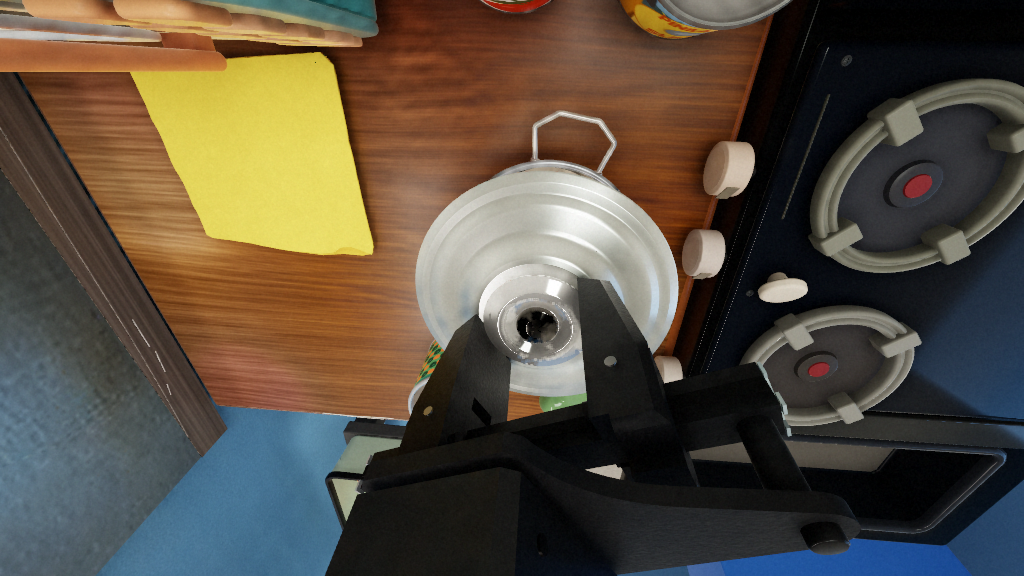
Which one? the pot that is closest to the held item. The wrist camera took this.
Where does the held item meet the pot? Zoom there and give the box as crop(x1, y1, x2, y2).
crop(250, 0, 710, 460)
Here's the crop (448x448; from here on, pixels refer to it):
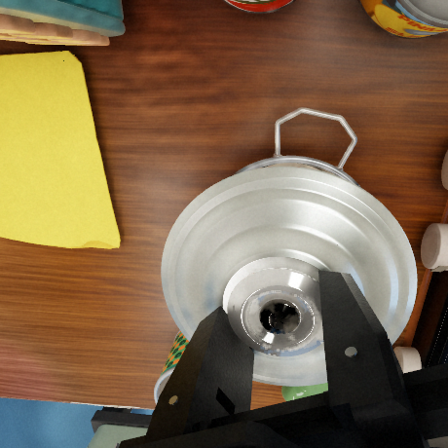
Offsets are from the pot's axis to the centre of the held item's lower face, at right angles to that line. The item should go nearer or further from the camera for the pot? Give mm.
Further, 15 mm.
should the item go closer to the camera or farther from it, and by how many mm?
farther from the camera, 15 mm
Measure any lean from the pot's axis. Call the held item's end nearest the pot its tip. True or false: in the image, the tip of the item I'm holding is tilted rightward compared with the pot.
True
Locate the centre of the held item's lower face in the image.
(283, 292)
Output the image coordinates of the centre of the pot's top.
(287, 249)
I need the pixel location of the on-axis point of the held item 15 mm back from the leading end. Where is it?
(279, 316)
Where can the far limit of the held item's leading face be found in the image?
(282, 382)
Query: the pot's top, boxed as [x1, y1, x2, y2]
[199, 155, 379, 321]
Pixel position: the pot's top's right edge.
(379, 249)
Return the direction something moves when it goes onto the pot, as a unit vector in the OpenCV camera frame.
[0.08, -0.50, 0.86]
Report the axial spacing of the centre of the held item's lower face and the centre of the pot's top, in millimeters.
69 mm
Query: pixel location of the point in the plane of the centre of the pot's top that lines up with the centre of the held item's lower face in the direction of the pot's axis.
(284, 223)
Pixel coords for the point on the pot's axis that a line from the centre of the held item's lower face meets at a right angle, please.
(287, 325)
